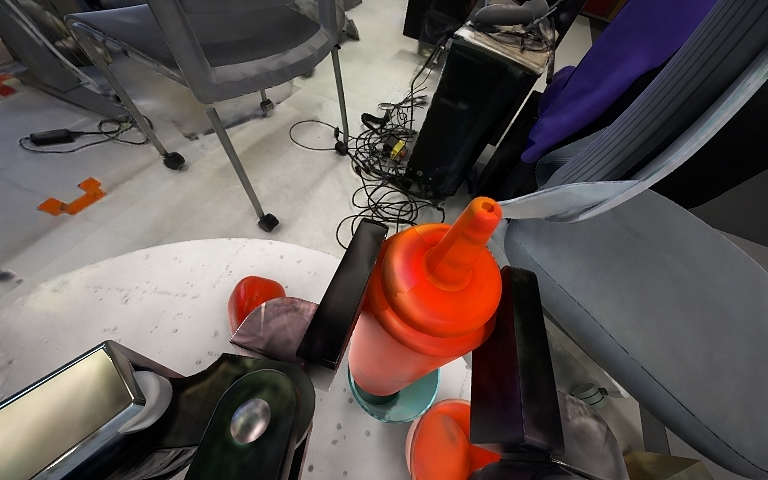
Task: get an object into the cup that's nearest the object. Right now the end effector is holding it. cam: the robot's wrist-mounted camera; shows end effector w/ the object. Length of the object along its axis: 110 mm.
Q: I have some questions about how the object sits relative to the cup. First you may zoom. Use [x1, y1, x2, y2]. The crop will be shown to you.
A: [300, 210, 520, 430]
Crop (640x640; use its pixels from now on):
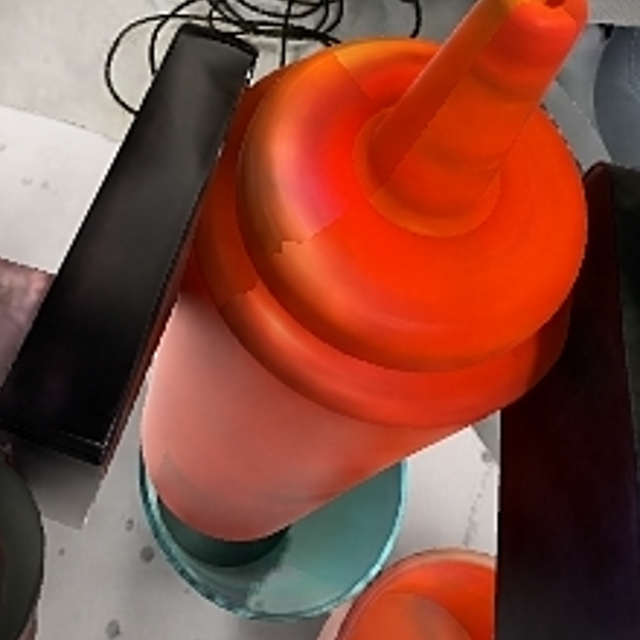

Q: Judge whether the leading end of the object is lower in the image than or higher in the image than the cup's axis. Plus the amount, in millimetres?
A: 4 mm higher

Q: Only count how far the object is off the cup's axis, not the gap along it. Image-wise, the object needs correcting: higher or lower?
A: Lower

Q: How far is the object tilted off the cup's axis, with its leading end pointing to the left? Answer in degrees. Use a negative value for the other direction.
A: 1

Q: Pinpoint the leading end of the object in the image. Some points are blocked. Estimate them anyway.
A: [237, 428]

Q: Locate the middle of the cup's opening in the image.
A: [276, 457]

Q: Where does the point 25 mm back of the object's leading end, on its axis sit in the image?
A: [264, 404]

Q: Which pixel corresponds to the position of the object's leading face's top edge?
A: [238, 330]

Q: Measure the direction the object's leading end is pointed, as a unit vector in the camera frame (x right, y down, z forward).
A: [-0.17, 0.53, 0.83]

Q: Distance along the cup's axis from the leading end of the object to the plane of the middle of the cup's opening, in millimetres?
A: Unclear from nearly end-on: roughly 0 to 14 mm. A look from the side would settle it.

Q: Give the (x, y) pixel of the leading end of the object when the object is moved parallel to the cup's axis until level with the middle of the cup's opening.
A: [235, 430]
